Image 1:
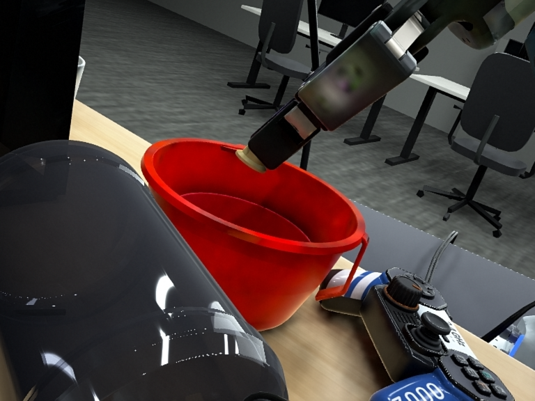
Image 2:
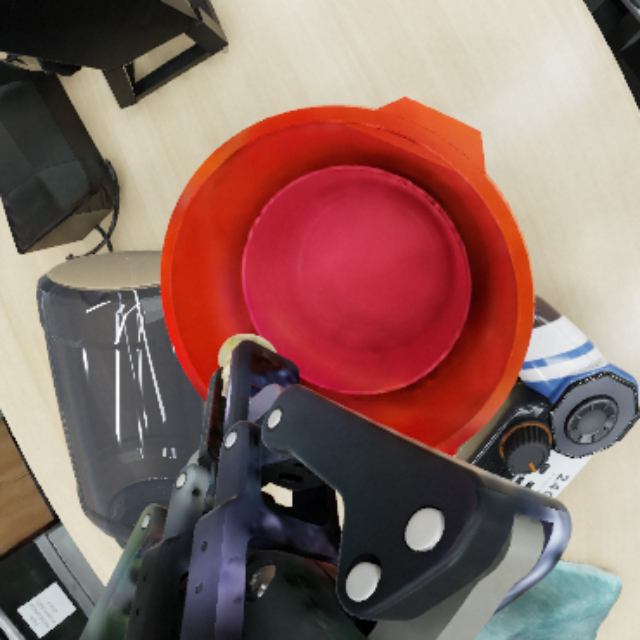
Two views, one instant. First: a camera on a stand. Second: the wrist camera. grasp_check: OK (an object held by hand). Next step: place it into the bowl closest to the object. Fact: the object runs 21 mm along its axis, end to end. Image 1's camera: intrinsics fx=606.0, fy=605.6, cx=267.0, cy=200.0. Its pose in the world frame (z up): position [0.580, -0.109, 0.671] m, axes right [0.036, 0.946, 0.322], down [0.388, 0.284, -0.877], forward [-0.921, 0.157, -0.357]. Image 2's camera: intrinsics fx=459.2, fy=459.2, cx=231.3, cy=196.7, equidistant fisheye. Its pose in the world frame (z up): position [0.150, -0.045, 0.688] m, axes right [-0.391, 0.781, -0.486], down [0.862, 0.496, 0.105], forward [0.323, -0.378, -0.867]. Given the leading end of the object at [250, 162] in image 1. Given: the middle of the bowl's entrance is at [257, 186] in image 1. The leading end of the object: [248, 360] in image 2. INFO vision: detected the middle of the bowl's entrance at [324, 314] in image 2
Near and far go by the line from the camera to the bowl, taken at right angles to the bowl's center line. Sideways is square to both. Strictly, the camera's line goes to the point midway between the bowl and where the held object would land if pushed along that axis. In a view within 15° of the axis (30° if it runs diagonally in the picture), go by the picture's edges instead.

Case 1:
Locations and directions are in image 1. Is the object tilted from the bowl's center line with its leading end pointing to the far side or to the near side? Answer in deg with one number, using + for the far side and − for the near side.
-4

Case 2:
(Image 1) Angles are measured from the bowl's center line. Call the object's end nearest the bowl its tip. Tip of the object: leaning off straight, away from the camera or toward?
Toward

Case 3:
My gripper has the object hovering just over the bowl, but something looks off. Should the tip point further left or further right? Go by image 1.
Further right.

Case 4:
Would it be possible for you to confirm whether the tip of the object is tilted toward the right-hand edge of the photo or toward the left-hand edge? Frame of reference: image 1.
It is tilted toward the left-hand edge.

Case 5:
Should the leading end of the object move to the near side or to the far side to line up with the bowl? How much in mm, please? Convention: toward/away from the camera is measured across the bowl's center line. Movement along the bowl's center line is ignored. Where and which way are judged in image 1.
Far side, 21.8 mm

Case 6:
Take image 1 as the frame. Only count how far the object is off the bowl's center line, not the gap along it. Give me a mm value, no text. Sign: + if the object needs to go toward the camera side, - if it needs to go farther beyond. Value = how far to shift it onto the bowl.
-21.8
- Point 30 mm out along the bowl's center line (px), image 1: [272, 143]
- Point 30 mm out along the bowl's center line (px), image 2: [293, 347]
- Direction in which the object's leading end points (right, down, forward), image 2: [0.24, -0.20, 0.95]
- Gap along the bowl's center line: 20.5 mm
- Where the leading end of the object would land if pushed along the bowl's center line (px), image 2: [273, 338]
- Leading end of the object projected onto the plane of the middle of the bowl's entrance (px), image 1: [239, 193]

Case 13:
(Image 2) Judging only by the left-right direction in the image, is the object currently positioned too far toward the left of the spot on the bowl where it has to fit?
Yes

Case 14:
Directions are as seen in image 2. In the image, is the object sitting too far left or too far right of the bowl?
Left
